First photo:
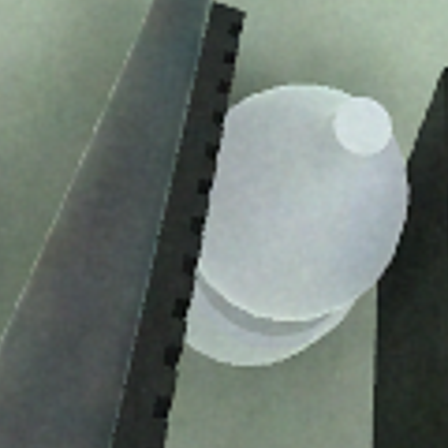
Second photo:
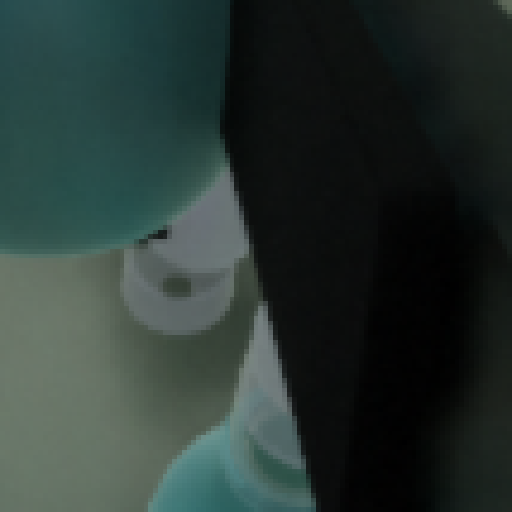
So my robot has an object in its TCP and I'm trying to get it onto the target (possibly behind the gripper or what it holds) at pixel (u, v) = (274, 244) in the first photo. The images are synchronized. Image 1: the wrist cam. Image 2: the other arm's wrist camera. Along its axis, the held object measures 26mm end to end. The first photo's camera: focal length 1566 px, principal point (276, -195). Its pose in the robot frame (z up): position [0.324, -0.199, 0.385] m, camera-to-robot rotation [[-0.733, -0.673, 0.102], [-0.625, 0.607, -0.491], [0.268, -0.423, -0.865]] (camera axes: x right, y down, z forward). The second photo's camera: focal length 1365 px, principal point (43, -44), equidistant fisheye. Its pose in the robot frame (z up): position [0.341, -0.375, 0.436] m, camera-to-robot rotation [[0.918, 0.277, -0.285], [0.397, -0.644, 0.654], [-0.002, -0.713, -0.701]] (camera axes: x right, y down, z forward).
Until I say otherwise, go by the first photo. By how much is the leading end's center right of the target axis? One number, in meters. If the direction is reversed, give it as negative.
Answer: -0.0019
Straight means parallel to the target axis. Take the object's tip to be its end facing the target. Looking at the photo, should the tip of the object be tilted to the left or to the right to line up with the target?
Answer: To the left.
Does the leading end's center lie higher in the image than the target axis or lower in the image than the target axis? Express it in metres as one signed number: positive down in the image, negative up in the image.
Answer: -0.0010
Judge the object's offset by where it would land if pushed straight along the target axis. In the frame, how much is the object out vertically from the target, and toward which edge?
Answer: 1.0 mm, toward the top edge
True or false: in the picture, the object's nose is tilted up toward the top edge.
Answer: False
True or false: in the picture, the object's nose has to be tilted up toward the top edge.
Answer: True
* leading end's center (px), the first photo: (285, 210)
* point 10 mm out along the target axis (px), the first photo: (303, 224)
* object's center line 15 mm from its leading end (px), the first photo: (327, 165)
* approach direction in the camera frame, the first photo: [-0.27, 0.42, 0.87]
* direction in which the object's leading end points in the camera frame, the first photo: [-0.23, 0.47, 0.85]
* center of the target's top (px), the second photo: (181, 254)
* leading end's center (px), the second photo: (199, 222)
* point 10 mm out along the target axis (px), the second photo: (186, 222)
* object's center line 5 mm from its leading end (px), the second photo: (203, 206)
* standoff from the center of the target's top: 0.0105 m
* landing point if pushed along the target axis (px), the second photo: (194, 256)
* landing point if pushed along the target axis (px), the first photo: (255, 232)
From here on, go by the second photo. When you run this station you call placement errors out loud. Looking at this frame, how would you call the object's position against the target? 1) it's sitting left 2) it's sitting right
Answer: 2
